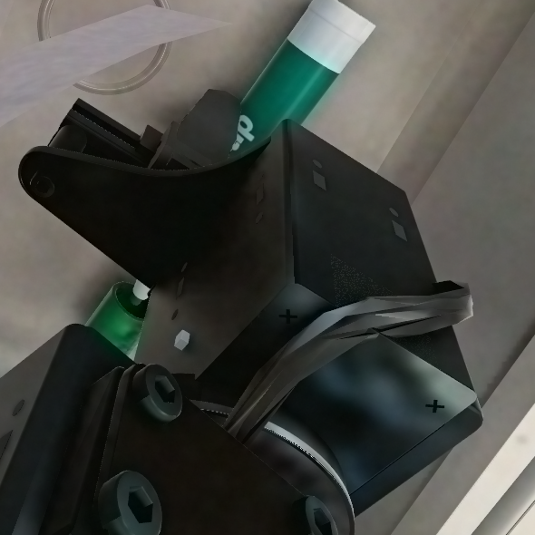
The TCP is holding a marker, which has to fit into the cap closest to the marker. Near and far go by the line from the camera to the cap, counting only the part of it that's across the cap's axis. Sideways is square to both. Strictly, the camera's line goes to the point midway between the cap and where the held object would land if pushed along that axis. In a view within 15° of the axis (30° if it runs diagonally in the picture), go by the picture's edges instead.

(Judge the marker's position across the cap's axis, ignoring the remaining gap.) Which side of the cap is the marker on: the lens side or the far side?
the lens side
